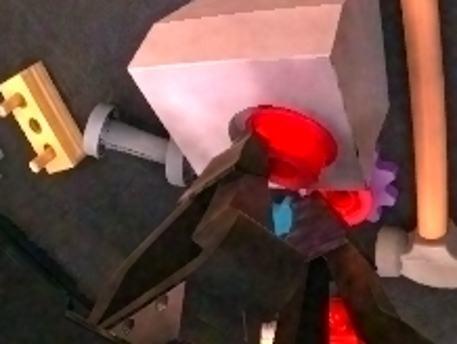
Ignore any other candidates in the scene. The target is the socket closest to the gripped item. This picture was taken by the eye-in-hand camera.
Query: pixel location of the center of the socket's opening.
(279, 142)
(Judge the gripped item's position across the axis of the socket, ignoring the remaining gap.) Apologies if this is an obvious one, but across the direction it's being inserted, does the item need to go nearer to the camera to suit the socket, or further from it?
further
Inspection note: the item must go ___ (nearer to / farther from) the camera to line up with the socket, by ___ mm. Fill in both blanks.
Farther from, 6.2 mm
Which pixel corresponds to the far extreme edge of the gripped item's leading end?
(284, 161)
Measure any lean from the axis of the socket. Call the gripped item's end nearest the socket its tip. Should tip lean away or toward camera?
away
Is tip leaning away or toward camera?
toward
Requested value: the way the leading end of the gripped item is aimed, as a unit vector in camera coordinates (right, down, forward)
[0.32, -0.82, 0.48]
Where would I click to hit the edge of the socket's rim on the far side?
(272, 169)
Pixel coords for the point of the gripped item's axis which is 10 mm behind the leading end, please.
(282, 162)
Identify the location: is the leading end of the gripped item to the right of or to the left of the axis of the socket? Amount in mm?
3.7 mm right
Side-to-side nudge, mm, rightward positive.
-3.7 mm
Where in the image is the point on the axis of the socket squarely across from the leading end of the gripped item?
(278, 145)
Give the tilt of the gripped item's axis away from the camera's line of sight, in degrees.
58
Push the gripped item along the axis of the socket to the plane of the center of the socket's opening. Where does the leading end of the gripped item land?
(292, 135)
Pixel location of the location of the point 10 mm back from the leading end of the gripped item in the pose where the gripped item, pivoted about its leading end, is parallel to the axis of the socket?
(284, 161)
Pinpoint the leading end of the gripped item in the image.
(291, 138)
